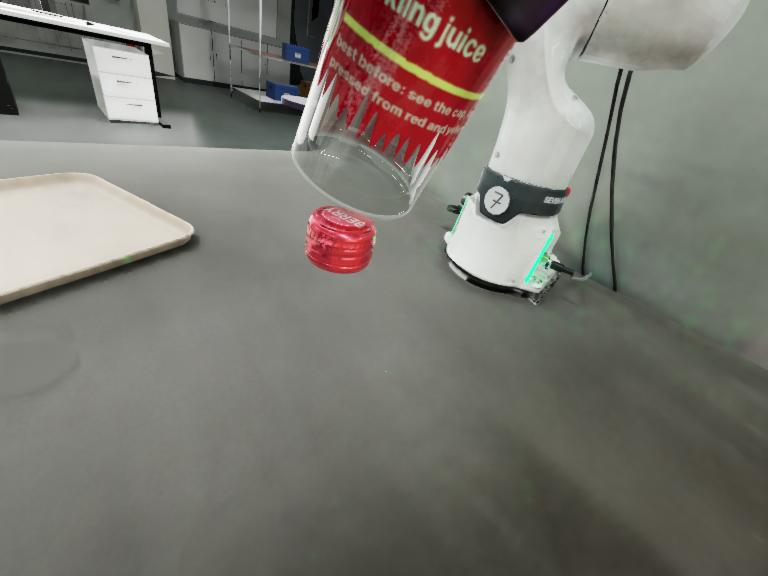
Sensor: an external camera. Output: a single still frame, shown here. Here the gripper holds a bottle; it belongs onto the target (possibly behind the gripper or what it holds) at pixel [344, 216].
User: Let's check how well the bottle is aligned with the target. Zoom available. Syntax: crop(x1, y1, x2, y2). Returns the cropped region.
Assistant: crop(150, 0, 530, 380)
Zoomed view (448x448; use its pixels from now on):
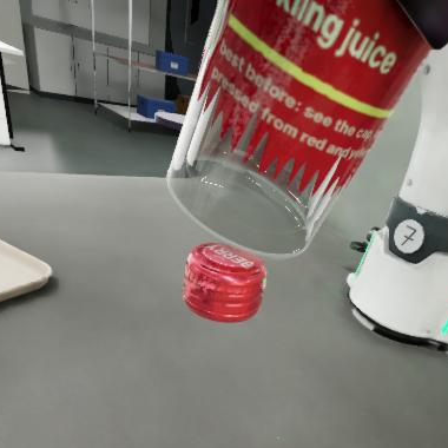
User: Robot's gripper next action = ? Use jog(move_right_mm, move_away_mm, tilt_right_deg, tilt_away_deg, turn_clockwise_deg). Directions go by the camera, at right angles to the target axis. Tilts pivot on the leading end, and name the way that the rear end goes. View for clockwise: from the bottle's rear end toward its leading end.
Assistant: jog(-1.2, -14.3, -13, 14, 0)
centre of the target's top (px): (229, 255)
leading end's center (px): (239, 214)
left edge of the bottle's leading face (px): (170, 183)
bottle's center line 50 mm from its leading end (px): (308, 63)
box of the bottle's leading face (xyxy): [169, 169, 300, 264]
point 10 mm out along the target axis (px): (233, 226)
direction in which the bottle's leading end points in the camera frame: [-0.44, 0.59, 0.68]
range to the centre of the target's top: 13.5 cm
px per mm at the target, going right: 3.0
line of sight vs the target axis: 67.3°
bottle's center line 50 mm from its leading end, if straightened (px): (267, 41)
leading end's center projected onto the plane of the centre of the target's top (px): (234, 240)
